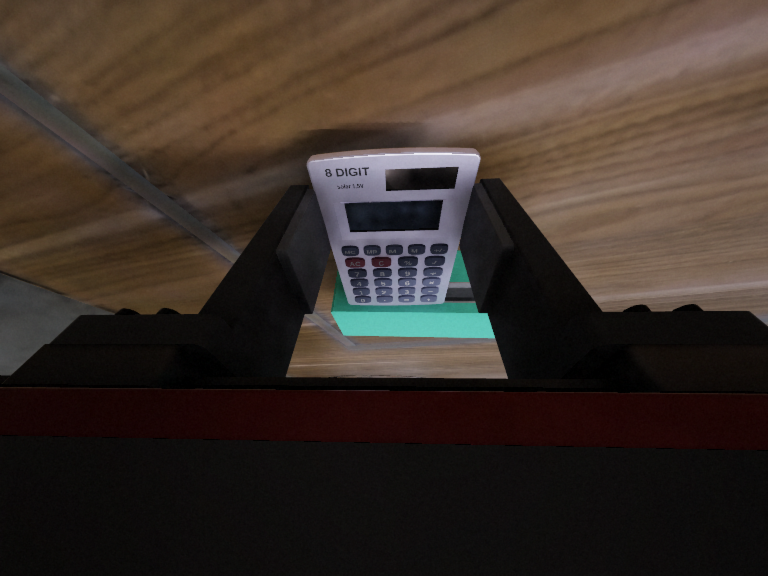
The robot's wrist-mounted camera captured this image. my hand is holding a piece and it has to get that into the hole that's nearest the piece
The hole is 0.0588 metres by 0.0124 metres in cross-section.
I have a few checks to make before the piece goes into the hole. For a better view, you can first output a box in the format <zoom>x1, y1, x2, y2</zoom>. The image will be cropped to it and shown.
<zoom>260, 80, 590, 410</zoom>
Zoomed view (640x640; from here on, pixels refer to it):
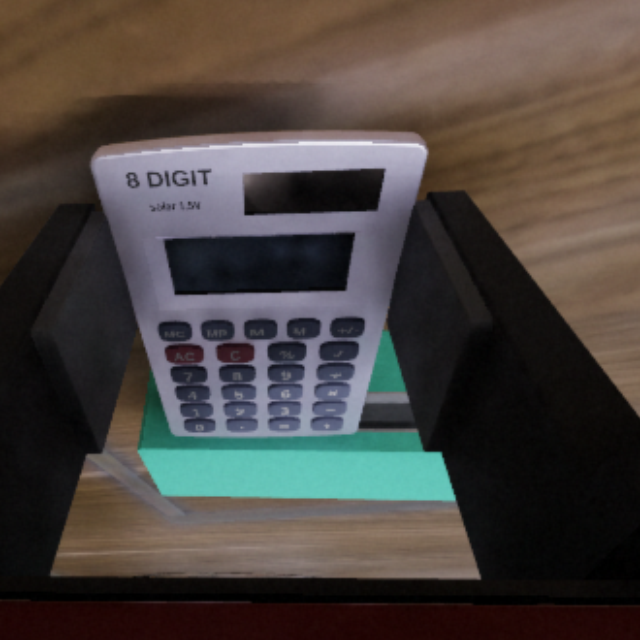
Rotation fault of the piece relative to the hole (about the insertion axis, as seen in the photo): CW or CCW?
CCW
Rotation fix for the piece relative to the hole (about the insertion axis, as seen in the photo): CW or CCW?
CW
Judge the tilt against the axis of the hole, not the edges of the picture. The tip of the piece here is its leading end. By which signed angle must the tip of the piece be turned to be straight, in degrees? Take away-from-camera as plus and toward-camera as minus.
+5°
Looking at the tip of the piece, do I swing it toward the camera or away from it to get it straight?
Away
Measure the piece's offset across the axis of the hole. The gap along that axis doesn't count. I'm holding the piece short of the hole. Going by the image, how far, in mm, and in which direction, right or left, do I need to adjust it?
25.2 mm, right
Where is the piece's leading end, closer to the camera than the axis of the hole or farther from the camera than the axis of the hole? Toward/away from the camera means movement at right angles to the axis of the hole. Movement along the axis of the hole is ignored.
closer
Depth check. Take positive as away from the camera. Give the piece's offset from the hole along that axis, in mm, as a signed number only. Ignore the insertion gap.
-10.8
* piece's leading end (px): (263, 429)
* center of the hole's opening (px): (348, 411)
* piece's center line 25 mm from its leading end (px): (261, 377)
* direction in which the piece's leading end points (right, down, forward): [0.05, 0.59, 0.81]
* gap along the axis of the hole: 2.0 mm
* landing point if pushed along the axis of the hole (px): (263, 432)
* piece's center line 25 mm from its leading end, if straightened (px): (260, 384)
